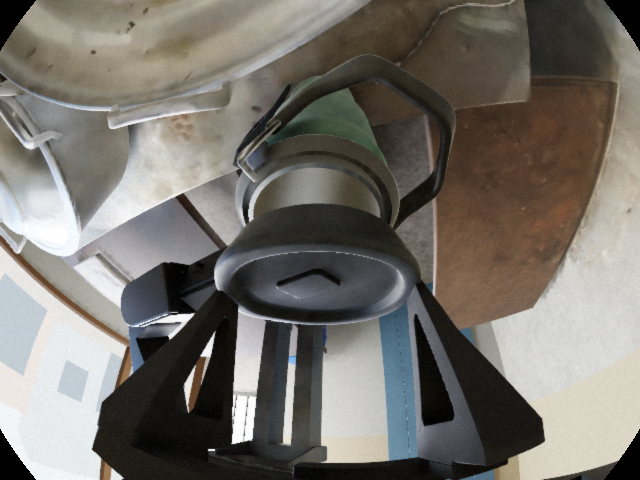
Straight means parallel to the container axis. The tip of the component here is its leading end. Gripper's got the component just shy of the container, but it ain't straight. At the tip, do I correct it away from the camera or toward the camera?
Away

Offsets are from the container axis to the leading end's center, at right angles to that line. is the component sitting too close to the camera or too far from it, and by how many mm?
too far from the camera, 3.8 mm

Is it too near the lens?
No

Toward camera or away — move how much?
3.8 mm toward the camera.
